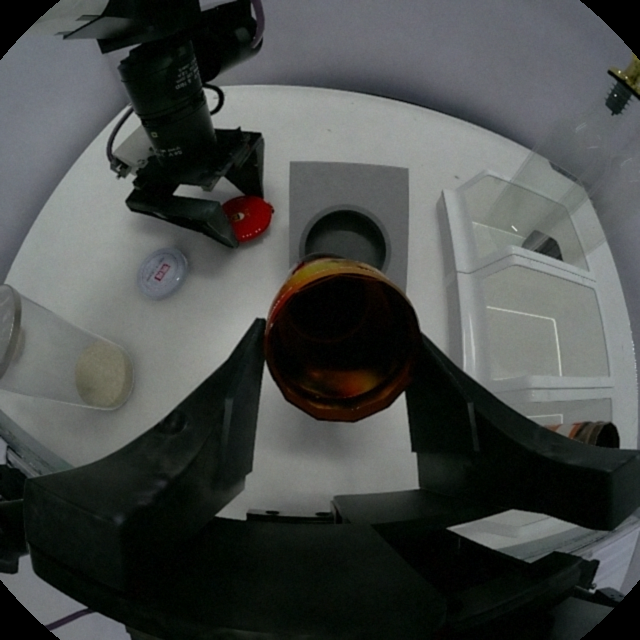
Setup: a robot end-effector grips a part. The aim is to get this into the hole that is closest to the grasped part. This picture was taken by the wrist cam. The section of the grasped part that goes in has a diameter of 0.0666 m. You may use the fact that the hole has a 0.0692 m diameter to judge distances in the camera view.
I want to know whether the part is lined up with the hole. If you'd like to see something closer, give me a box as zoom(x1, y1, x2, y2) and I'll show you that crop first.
zoom(210, 180, 440, 410)
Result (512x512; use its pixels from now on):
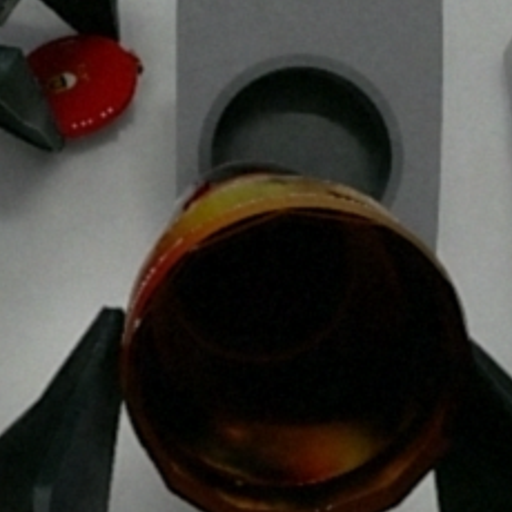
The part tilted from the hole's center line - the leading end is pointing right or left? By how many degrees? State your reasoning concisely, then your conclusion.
Leading end at (252, 247)
50 mm back along its center line: (263, 276)
If it were straight, that would be at (264, 273)
The difference has a component of 1.0 px left
At about 3.33 px/mm, that's 1.0 / 3.33 = 0.3 mm
Its tail end leans asin(0.3 / 50) = 0° that way
Answer: 0°
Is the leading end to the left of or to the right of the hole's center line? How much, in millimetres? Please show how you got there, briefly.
Leading end at (252, 247), hole at (303, 157)
Gap along the axis ≈ 1.8 mm
Pushed straight in, it lands at (252, 246)
Its miss has a component of 50.7 px left
Scale that way ≈ 2.64 px/mm
Offset = 50.7 / 2.64 = 19.2 mm
Answer: 19.2 mm left
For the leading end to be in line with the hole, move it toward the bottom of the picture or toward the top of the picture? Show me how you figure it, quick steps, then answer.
Leading end at (252, 247), hole at (303, 157)
Gap along the axis ≈ 1.8 mm
Pushed straight in, it lands at (252, 246)
Its miss has a component of 89.2 px toward the bottom of the picture
Scale that way ≈ 2.64 px/mm
Offset = 89.2 / 2.64 = 33.8 mm
Answer: up
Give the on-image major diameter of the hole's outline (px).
182
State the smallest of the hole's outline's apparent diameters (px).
180
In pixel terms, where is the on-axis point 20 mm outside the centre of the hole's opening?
(312, 158)
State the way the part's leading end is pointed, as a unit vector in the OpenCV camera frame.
[-0.05, -0.27, 0.96]
